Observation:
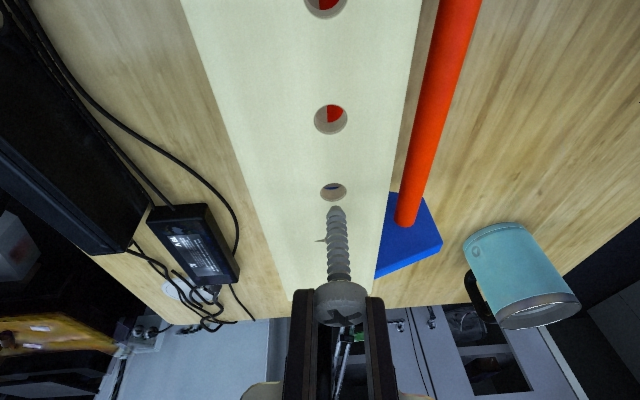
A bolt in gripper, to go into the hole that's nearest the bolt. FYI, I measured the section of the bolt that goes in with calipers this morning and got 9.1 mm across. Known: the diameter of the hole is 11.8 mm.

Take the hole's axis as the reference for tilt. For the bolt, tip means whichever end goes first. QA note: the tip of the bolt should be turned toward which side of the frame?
Left
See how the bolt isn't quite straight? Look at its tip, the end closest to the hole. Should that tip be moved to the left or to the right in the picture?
Left
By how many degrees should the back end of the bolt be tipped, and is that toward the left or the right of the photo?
4°, toward the right.
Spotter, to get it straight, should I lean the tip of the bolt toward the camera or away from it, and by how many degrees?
Toward the camera, 3°
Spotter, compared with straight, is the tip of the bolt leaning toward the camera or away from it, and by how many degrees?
Away from the camera, 3°
